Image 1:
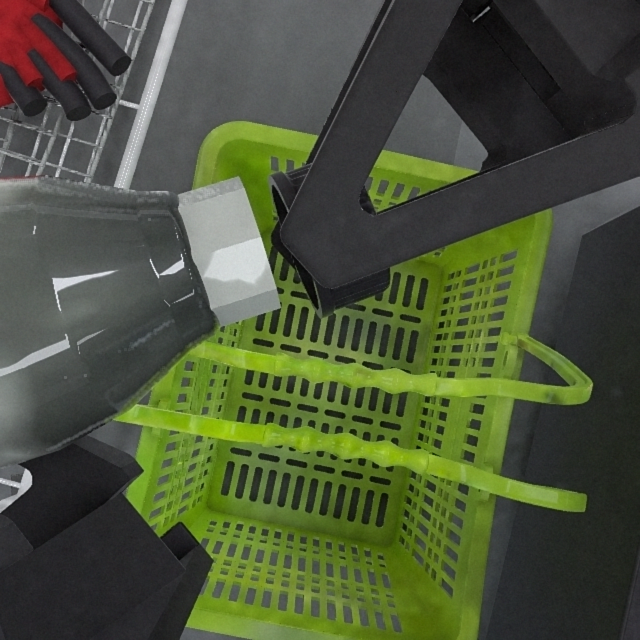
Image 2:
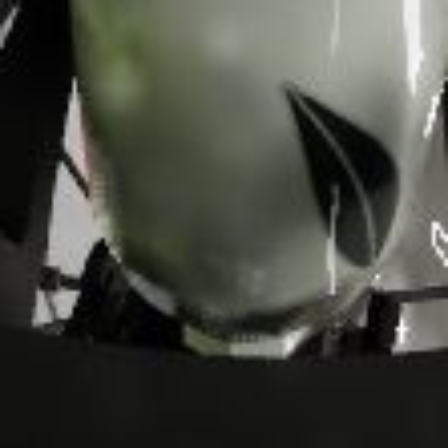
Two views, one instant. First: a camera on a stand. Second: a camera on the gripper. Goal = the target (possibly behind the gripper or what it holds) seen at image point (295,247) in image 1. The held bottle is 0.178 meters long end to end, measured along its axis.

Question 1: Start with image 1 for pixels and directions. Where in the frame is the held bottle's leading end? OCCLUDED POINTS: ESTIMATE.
(260, 242)
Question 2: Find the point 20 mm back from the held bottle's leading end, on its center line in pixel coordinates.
(162, 272)
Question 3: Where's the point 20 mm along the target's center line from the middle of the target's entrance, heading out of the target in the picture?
(207, 280)
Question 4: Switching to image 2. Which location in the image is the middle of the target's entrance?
(191, 332)
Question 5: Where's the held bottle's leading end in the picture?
(242, 317)
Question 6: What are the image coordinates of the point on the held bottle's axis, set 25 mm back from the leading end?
(246, 257)
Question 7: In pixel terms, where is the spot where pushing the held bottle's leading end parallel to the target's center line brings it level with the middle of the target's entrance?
(241, 330)
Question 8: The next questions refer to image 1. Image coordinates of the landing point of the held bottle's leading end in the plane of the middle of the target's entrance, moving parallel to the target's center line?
(293, 230)
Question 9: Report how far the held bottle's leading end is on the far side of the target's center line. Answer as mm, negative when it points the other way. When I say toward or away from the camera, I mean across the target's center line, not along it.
-9.9
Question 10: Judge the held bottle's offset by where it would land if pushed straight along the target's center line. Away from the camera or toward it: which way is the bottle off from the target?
toward
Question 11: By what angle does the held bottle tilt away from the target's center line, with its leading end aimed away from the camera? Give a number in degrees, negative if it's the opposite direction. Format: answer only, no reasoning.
-0.6
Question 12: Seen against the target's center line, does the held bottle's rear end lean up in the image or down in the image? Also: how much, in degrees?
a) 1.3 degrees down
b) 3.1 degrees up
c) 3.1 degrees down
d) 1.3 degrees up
b
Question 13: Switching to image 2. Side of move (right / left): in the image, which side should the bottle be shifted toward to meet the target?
Left
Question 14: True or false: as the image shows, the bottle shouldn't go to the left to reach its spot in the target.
False
